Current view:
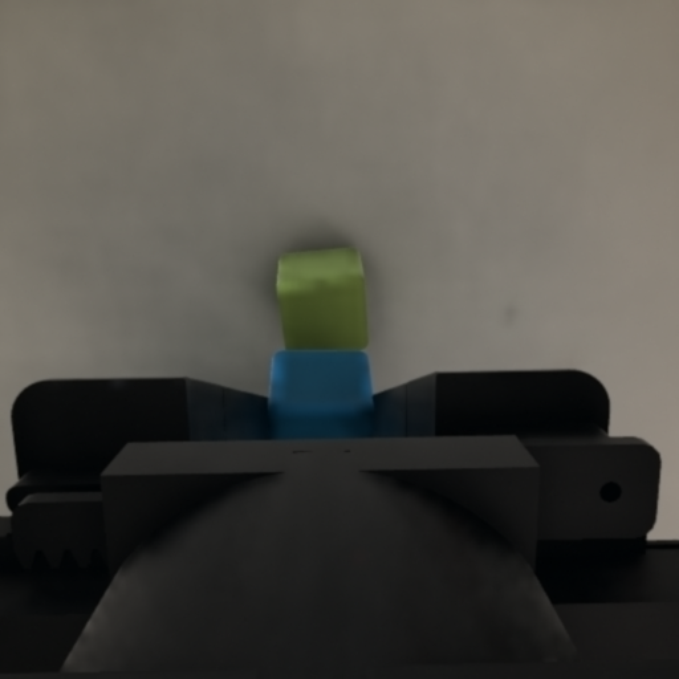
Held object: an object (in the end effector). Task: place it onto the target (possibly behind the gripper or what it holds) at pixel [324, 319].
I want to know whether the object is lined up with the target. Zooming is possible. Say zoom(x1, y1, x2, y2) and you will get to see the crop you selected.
zoom(180, 270, 430, 520)
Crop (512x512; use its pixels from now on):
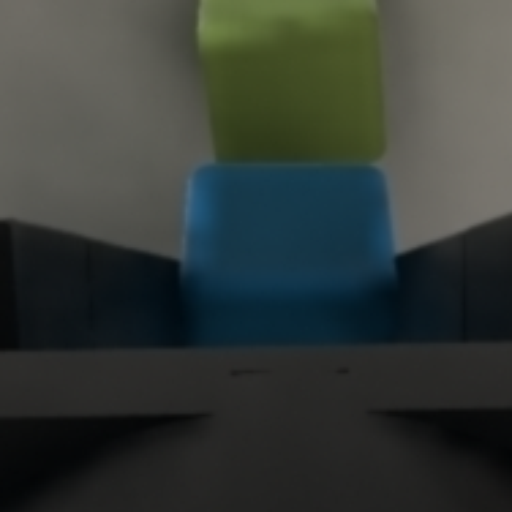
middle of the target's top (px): (295, 101)
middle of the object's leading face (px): (287, 232)
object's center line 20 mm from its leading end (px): (288, 329)
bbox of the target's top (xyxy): [199, 17, 385, 180]
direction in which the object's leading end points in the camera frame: [-0.03, -0.56, 0.83]
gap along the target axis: 20.7 mm
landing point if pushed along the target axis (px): (284, 157)
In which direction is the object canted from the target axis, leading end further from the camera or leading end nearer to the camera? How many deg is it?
nearer, 5°
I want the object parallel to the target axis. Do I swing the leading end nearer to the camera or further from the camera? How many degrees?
further, 5°
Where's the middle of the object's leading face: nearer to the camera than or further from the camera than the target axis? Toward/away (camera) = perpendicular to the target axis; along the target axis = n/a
further
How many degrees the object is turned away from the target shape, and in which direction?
6° clockwise
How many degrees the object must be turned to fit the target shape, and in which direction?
6° counterclockwise
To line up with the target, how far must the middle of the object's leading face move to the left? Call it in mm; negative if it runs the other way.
-2.0
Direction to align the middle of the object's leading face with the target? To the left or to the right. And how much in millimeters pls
right, 2.0 mm
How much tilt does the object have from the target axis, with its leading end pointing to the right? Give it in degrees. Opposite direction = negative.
1
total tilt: 5°
